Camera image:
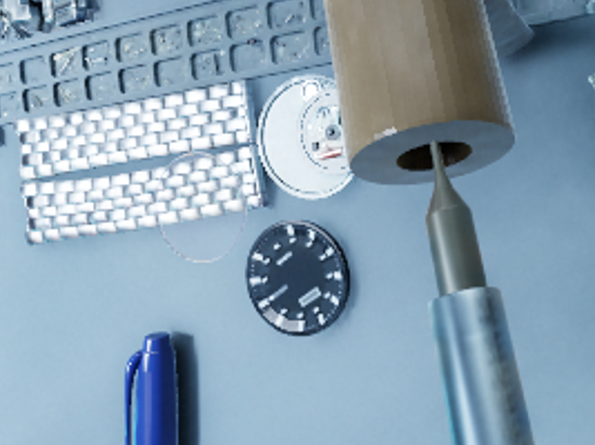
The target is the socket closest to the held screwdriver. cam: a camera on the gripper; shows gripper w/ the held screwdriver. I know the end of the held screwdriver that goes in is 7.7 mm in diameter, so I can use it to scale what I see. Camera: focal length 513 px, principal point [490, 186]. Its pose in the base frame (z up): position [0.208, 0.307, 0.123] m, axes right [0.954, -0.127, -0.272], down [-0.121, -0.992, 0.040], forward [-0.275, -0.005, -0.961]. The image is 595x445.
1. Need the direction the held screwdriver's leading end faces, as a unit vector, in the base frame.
[-0.19, 0.93, -0.32]
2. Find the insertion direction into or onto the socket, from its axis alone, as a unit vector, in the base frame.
[-0.16, 0.96, -0.24]
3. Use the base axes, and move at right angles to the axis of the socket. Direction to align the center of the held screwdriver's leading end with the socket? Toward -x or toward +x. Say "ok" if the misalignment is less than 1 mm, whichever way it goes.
-x
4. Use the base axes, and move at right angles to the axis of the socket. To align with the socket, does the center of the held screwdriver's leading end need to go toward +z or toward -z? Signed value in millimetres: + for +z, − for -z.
-9
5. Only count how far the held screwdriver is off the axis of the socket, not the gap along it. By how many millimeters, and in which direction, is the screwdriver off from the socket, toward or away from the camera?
10 mm toward the camera
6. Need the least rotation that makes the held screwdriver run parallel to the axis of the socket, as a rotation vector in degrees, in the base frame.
[5, 0, -2]
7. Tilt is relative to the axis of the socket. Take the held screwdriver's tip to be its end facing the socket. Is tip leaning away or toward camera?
away
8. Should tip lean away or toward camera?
toward
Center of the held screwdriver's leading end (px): [434, 142]
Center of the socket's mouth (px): [434, 156]
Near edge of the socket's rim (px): [431, 143]
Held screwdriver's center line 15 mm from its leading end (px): [458, 266]
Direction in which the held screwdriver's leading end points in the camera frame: [-0.21, -0.91, 0.36]
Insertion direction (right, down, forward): [-0.21, -0.94, 0.27]
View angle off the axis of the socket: 70°
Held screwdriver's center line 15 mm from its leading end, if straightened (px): [459, 268]
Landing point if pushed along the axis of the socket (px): [431, 129]
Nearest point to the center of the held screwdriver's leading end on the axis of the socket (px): [436, 168]
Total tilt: 5°
